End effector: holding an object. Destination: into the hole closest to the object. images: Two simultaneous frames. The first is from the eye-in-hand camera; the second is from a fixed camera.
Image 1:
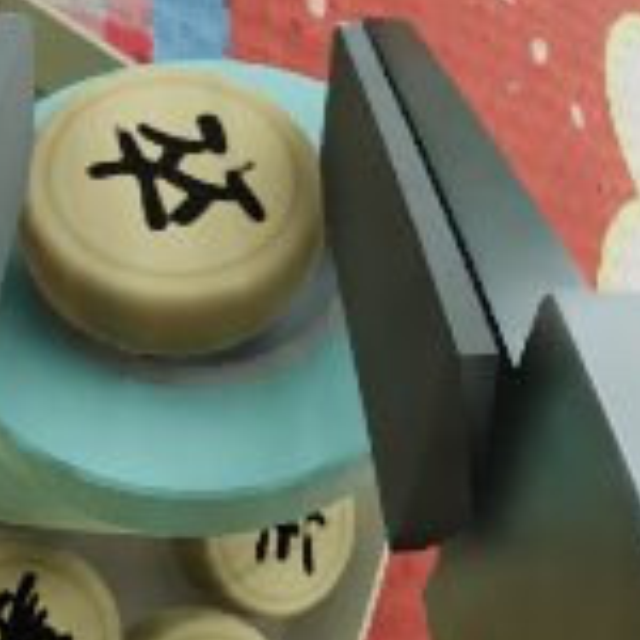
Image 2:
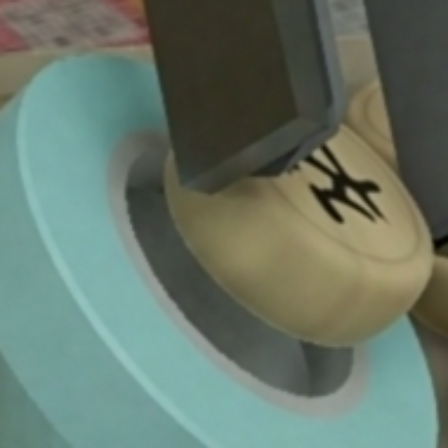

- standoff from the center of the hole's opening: 1.5 mm
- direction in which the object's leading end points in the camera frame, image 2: [-0.63, 0.70, 0.32]
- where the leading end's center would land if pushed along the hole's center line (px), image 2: [255, 260]
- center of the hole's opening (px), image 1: [198, 235]
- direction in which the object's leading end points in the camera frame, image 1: [-0.02, 0.63, 0.78]
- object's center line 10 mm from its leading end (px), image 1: [173, 174]
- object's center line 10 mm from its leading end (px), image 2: [326, 184]
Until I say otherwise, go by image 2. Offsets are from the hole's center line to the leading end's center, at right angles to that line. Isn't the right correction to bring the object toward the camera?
Yes
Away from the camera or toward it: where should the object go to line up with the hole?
Toward it
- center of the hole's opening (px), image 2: [242, 268]
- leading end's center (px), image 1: [169, 239]
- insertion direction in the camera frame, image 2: [-0.70, 0.64, 0.32]
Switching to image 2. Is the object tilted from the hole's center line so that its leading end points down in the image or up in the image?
down
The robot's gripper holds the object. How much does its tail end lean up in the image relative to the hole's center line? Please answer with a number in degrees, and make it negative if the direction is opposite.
6
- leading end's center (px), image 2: [265, 251]
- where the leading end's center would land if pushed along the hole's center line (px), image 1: [169, 248]
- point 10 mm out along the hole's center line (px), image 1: [197, 165]
